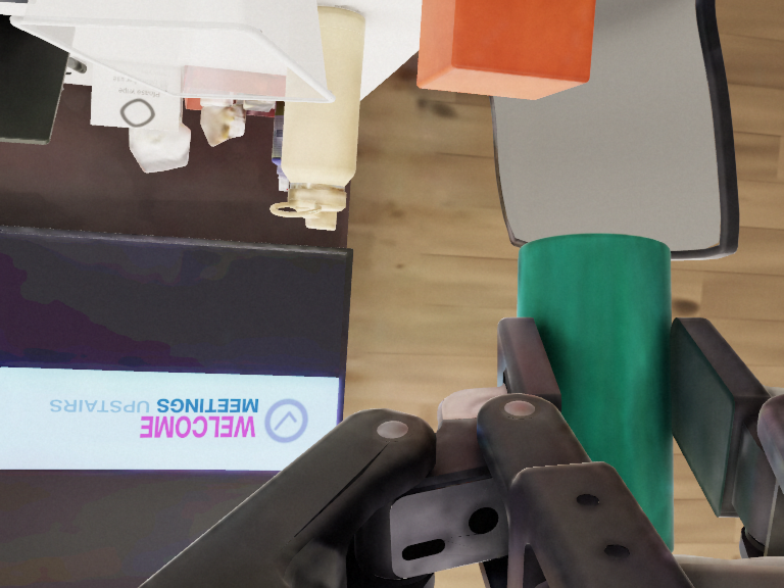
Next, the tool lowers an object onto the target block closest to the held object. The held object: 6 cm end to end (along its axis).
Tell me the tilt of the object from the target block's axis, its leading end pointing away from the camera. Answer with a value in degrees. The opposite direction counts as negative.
13

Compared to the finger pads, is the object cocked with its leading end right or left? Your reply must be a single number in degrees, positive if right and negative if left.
2

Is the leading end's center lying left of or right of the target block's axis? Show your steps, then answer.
Leading end at (592, 248), target block at (497, 86)
Gap along the axis ≈ 33.9 mm
Pushed straight on, it lands at (606, 82)
Its miss has a component of 107.7 px right
Scale that way ≈ 4.79 px/mm
Offset = 107.7 / 4.79 = 22.5 mm
Answer: right

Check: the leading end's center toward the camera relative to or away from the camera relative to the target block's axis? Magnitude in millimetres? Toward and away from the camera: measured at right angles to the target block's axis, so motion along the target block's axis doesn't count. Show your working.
Leading end at (592, 248), target block at (497, 86)
Gap along the axis ≈ 33.9 mm
Pushed straight on, it lands at (606, 82)
Its miss has a component of 6.9 px toward the camera
Scale that way ≈ 0.88 px/mm
Offset = 6.9 / 0.88 = 7.8 mm
Answer: toward, 7.8 mm

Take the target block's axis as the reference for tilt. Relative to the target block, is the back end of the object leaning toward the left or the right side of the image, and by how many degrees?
Toward the right side, 3 degrees

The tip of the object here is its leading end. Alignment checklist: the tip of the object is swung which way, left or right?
left
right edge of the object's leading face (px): (669, 248)
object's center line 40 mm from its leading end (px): (592, 443)
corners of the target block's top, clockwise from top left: (415, 89), (450, 67), (590, 82), (537, 102)
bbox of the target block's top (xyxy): [415, 67, 590, 102]
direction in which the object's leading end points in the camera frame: [0.04, -0.99, 0.16]
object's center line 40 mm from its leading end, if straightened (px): (577, 437)
